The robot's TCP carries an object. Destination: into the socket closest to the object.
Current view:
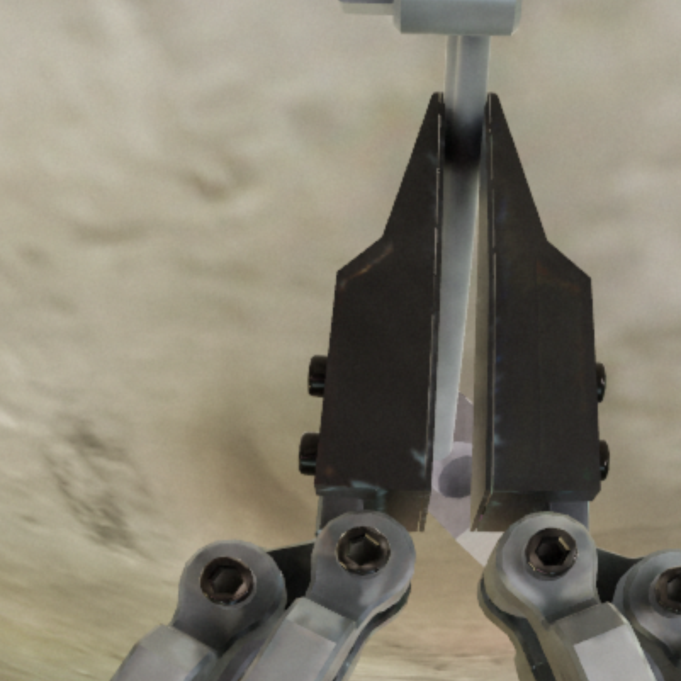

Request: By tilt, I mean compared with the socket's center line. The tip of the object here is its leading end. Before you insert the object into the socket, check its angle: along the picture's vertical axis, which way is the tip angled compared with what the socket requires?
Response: Down
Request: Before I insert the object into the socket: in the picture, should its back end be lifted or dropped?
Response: Dropped
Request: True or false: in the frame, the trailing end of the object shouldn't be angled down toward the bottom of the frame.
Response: False
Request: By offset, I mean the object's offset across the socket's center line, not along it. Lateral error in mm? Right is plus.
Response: -3.7 mm
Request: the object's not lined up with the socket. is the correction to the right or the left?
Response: to the right
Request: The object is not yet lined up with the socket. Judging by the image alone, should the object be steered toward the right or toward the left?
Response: Toward the right
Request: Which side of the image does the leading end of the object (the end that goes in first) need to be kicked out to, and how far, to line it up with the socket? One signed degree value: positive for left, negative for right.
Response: -14°
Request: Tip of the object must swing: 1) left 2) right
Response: 2
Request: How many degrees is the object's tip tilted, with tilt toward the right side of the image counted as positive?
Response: -14°
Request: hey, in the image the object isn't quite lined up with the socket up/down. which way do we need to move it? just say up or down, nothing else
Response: down
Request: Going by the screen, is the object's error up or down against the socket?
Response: The error is up on the screen.
